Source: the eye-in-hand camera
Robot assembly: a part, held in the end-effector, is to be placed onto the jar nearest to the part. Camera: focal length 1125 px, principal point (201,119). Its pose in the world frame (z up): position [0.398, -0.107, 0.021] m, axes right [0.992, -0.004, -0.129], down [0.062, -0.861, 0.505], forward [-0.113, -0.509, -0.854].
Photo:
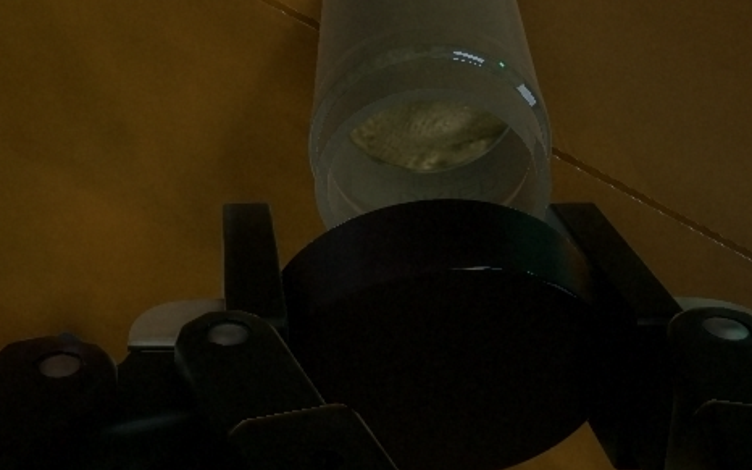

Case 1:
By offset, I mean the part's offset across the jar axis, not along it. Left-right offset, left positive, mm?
2.1 mm
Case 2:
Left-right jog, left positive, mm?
-2.1 mm
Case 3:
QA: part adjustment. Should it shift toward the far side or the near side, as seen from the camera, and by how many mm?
Far side, 4.3 mm
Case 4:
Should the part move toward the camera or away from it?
away
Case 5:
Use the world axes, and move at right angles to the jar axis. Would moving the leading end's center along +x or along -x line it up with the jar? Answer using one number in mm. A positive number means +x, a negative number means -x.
2.7
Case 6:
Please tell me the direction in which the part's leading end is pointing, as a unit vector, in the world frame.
[-0.13, 0.15, -0.98]
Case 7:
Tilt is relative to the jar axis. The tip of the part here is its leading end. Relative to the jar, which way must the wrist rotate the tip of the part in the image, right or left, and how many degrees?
Right, 5.8 degrees
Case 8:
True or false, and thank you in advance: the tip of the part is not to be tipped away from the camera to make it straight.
False
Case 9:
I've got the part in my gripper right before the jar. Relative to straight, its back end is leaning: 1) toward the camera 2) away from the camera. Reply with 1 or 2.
2
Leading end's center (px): (425,315)
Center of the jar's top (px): (431,189)
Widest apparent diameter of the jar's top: 238 px
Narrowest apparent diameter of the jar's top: 190 px
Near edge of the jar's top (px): (424,87)
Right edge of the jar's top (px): (552,182)
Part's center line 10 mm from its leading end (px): (437,374)
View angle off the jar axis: 33.9°
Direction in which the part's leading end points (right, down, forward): [0.00, -0.63, 0.77]
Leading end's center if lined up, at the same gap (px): (443,338)
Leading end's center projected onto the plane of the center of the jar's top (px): (416,169)
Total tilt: 11.3°
